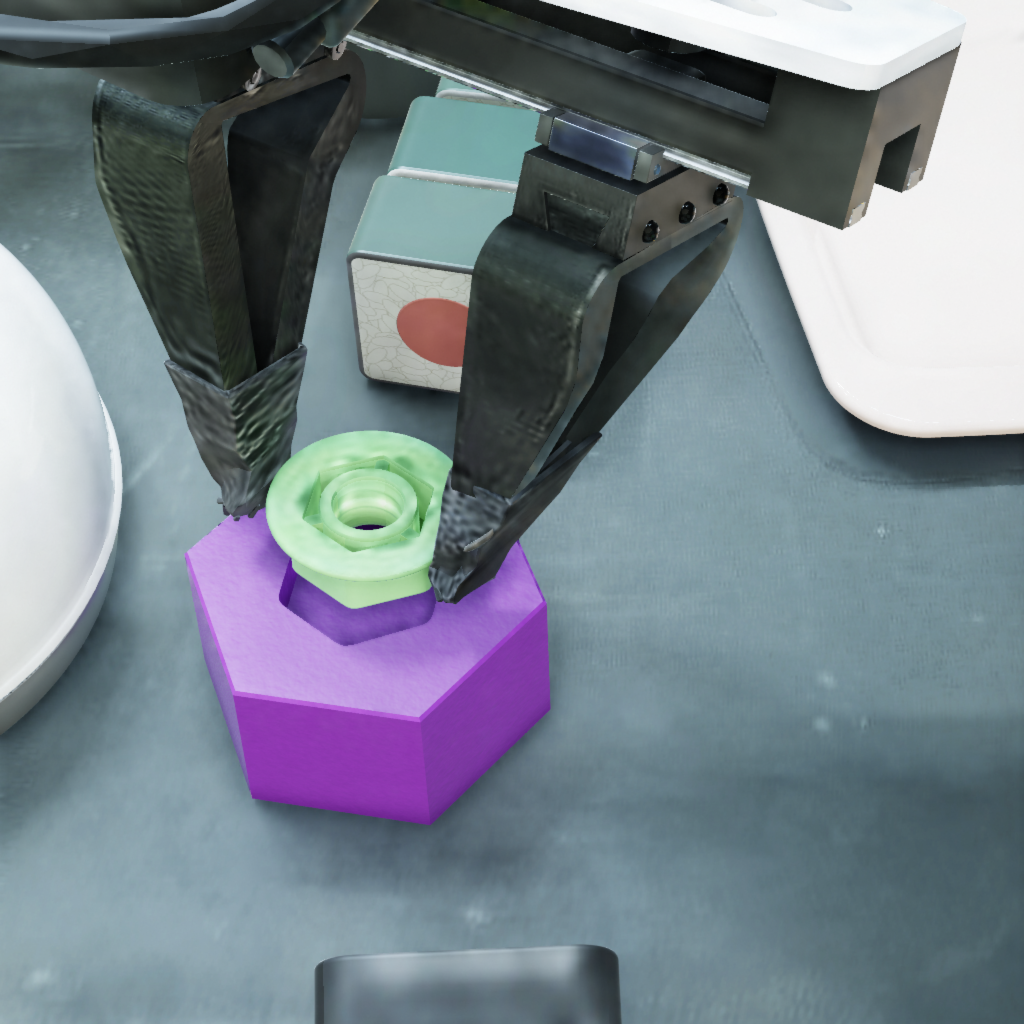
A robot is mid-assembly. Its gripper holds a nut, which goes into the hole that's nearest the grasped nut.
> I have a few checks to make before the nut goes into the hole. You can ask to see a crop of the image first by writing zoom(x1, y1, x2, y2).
zoom(240, 390, 560, 710)
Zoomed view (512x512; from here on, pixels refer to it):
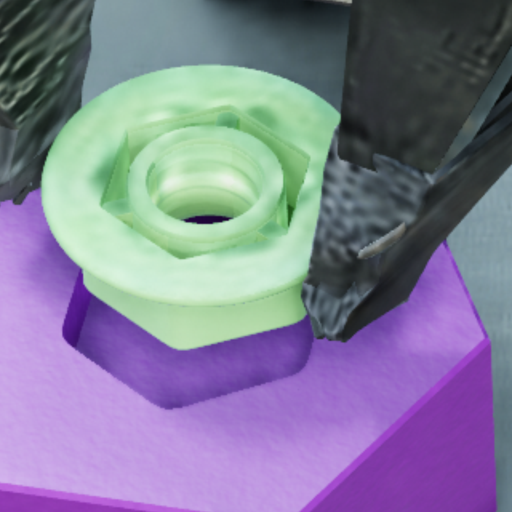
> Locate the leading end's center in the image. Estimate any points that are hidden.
x=208, y=260
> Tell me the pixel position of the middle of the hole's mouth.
x=197, y=298
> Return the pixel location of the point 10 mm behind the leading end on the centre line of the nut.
x=206, y=195
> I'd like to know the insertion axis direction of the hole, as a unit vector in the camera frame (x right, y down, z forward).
[0.03, 0.63, 0.78]
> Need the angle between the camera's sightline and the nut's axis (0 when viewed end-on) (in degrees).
43 deg
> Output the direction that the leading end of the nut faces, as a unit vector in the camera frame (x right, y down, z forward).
[-0.01, 0.69, 0.72]
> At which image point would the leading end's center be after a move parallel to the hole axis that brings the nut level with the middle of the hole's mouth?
x=210, y=278
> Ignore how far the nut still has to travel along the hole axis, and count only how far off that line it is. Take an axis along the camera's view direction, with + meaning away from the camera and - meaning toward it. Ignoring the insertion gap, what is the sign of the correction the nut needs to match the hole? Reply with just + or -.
-
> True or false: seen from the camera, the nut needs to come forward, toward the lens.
True
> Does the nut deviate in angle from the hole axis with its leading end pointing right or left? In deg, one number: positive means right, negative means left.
-3
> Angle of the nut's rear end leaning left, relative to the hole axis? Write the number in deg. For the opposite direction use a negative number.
-3
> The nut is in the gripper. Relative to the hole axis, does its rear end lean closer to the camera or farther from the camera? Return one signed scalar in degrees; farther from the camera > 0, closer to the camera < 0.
+4
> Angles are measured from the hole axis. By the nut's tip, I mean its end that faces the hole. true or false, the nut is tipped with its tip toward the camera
true
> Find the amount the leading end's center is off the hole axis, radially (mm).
3.0 mm
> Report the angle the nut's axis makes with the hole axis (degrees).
5 deg
